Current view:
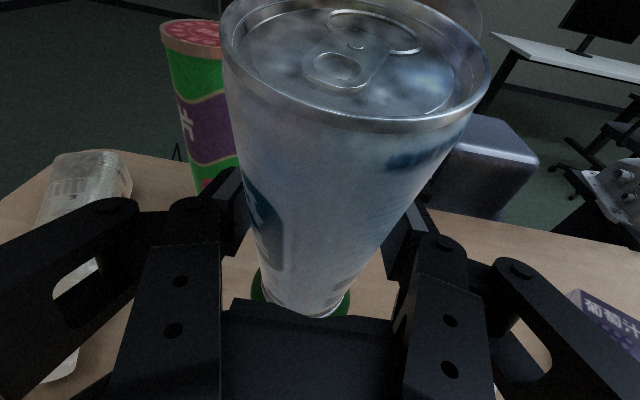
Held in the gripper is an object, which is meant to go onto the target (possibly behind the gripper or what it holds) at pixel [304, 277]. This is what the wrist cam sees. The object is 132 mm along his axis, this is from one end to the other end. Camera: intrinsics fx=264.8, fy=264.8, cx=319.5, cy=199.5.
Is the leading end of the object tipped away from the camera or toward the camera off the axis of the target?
away
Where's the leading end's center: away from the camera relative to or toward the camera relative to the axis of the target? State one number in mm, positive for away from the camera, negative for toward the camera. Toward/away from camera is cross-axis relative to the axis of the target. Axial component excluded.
0.8
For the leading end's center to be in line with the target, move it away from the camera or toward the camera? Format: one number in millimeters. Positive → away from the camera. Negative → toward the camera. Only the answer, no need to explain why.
-0.8
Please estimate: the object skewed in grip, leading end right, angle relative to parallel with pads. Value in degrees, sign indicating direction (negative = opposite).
0
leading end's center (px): [306, 269]
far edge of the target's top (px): [313, 244]
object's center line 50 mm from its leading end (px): [314, 231]
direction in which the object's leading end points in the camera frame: [-0.12, 0.55, 0.82]
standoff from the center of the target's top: 8.0 mm
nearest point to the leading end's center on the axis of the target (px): [306, 270]
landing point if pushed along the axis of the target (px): [304, 276]
